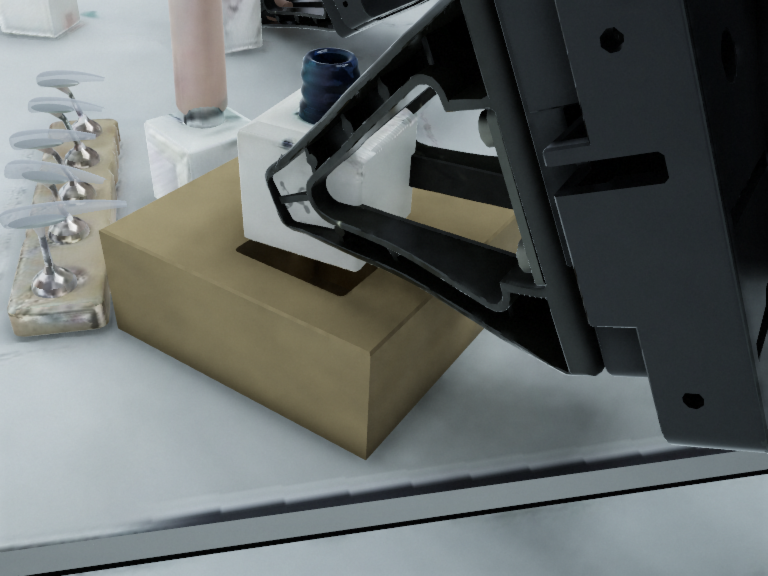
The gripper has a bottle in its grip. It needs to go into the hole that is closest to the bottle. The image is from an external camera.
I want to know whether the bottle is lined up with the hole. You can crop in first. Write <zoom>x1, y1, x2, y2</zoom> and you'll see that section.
<zoom>170, 30, 530, 390</zoom>
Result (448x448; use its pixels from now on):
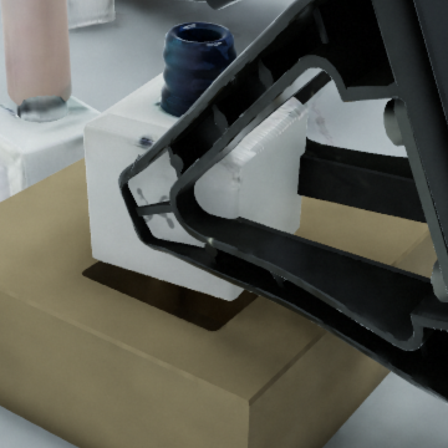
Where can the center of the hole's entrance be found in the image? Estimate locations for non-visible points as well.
(195, 264)
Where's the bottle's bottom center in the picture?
(199, 244)
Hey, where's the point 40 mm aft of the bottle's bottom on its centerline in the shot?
(199, 39)
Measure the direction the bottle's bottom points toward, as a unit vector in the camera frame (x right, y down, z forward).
[-0.04, 0.80, 0.59]
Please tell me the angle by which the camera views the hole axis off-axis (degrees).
57°
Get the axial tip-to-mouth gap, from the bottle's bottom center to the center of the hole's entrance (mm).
3.1 mm
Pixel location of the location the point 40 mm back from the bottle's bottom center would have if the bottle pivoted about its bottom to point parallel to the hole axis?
(200, 39)
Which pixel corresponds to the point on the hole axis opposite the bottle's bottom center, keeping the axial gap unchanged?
(195, 251)
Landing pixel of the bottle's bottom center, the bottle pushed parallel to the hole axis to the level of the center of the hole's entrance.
(199, 257)
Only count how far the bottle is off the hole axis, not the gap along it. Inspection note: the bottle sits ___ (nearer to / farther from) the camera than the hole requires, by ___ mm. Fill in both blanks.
Farther from, 2.4 mm
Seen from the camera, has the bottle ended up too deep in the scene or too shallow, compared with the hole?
Too deep
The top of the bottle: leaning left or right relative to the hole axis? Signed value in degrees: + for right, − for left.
0
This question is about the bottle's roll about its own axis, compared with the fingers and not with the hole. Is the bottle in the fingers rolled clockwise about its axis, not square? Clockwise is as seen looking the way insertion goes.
No
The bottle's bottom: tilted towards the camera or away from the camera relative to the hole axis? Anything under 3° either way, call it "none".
none
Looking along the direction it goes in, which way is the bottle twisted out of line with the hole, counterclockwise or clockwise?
It's twisted 8° counterclockwise out of line.
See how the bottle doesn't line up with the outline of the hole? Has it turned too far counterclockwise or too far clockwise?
counterclockwise
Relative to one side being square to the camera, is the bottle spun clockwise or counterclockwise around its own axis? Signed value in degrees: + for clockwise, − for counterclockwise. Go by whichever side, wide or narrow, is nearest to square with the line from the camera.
28
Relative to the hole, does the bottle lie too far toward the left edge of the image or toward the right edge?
It lies too far toward the right edge.
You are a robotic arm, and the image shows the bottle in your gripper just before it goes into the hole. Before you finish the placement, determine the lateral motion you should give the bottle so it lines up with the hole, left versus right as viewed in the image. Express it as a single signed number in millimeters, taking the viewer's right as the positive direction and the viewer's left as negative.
-0.7 mm
